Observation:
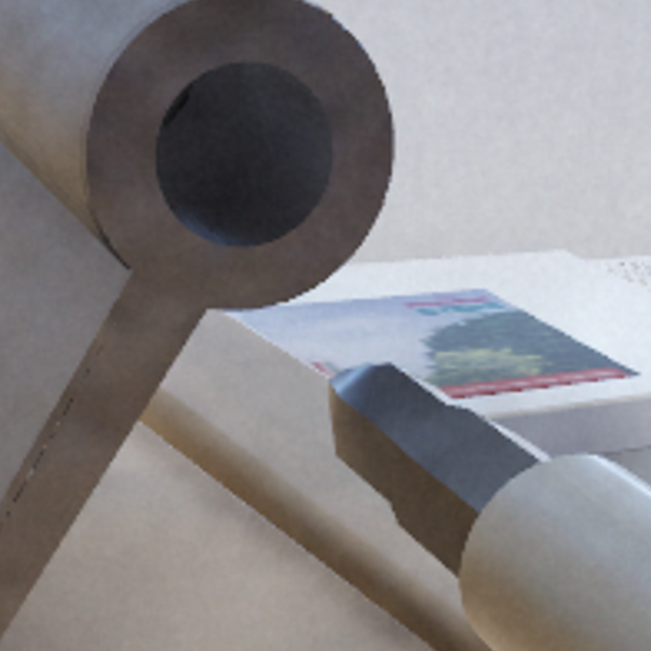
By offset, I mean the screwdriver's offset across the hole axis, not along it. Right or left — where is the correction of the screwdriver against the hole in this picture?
Right
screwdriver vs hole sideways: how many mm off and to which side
0.8 mm, left
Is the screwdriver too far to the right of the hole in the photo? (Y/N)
N
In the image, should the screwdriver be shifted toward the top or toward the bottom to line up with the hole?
Toward the top
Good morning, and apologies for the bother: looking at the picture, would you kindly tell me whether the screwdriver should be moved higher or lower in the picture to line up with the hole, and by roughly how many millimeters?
Higher, by 7.8 mm
